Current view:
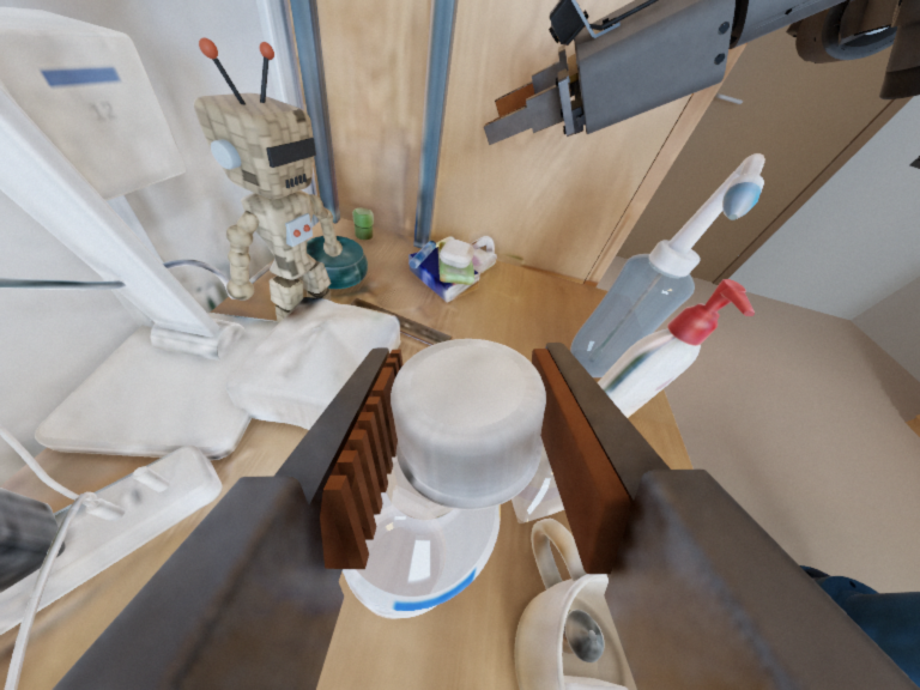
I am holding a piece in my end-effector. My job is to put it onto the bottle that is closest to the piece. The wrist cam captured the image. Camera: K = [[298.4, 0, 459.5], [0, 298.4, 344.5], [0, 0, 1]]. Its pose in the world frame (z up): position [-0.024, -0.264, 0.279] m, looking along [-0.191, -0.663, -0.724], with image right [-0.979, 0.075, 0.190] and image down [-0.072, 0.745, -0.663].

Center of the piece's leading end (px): (468, 437)
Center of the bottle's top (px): (431, 456)
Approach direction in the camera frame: [-0.19, 0.66, 0.72]
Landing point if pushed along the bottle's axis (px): (453, 468)

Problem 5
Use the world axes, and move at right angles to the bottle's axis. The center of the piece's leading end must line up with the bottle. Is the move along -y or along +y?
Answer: -y

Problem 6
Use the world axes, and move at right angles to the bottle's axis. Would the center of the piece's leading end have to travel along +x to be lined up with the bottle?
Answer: Yes

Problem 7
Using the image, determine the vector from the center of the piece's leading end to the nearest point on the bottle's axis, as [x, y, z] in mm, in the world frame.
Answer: [5.6, -3.0, 0.0]

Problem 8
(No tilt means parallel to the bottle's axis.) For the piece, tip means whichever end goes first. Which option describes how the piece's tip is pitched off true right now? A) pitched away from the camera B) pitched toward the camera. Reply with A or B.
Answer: B

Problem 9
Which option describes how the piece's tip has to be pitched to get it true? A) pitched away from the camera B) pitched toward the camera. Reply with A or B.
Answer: A

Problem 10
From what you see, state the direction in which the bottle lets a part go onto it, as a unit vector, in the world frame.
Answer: [0.00, 0.00, -1.00]

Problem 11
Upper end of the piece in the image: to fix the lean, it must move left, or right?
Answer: right
